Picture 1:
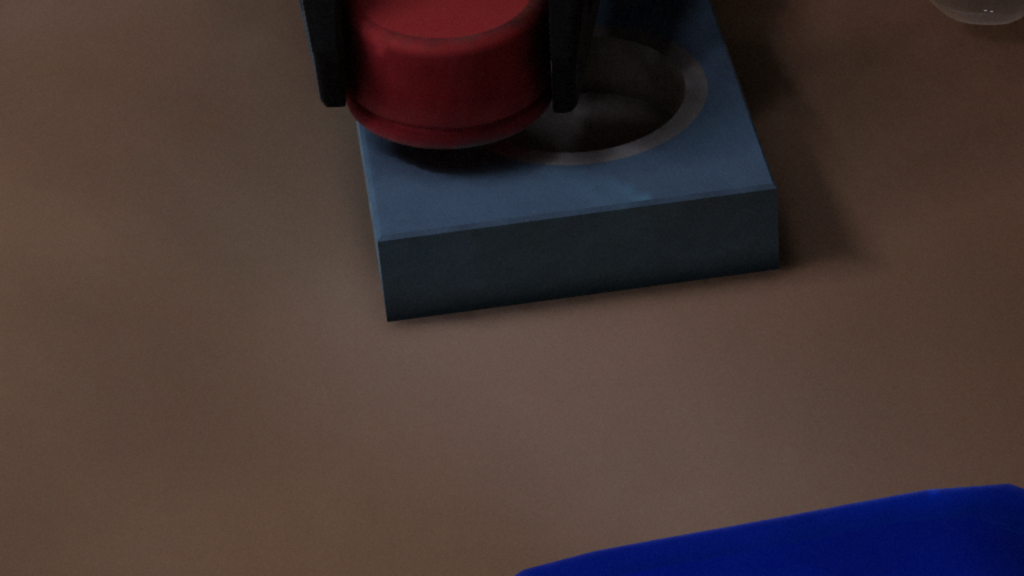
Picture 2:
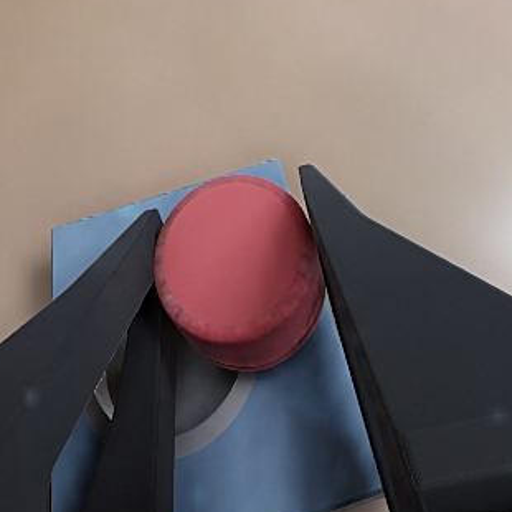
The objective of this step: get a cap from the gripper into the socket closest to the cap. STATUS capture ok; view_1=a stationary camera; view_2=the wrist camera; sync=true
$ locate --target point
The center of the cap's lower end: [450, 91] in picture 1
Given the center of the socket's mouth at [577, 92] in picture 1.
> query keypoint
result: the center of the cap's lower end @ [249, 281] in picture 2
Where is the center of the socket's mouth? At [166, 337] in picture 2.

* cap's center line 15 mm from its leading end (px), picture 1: [445, 8]
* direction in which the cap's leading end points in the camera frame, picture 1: [0.03, 0.80, 0.60]
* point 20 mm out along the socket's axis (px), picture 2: [138, 308]
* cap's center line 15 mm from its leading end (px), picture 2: [233, 253]
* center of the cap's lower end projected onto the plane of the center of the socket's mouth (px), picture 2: [253, 290]
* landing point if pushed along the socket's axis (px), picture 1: [453, 121]
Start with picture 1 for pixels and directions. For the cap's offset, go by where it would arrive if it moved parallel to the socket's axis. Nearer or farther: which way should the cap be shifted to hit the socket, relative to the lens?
Farther
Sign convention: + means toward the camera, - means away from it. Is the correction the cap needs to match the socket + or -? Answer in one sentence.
The correction is -.
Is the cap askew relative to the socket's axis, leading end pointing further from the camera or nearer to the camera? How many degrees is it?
further, 1°
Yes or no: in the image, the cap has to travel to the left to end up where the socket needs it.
No
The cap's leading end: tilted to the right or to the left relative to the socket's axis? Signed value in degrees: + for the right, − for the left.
-2
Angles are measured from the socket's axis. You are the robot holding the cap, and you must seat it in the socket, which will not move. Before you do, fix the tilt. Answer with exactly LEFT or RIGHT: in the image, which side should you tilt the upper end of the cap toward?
LEFT
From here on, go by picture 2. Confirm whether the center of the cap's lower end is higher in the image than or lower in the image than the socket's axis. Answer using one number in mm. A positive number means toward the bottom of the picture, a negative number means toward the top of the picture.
-8
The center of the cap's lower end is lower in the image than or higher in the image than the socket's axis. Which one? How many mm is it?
higher, 8 mm
